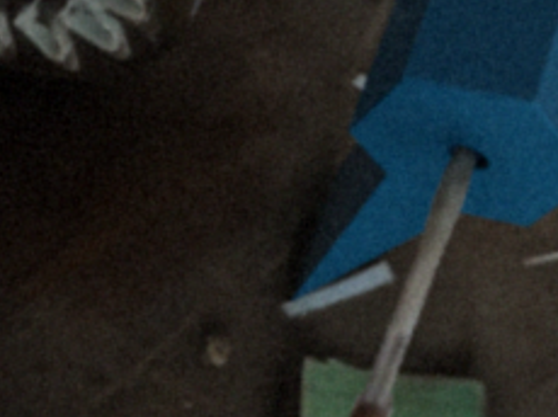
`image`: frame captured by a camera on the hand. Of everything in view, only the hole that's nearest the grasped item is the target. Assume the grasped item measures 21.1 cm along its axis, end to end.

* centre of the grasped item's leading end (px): [466, 150]
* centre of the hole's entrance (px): [468, 156]
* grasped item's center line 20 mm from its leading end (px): [431, 247]
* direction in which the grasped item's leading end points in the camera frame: [0.34, -0.79, 0.51]
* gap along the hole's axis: 2.8 mm
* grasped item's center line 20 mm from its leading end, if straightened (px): [432, 254]
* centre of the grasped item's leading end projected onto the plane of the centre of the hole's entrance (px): [471, 136]
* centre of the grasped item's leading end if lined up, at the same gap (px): [463, 170]
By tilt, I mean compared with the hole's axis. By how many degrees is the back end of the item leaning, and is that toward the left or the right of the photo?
2°, toward the left.
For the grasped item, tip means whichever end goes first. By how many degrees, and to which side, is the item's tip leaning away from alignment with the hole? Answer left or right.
2 degrees, right
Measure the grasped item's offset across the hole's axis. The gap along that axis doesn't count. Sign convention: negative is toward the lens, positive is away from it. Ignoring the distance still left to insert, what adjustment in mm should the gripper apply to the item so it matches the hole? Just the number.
6.1
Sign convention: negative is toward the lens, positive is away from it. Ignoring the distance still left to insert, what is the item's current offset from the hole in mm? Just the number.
-6.1
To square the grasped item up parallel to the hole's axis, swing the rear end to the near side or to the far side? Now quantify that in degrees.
far side, 5 deg
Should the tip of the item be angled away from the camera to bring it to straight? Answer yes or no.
no
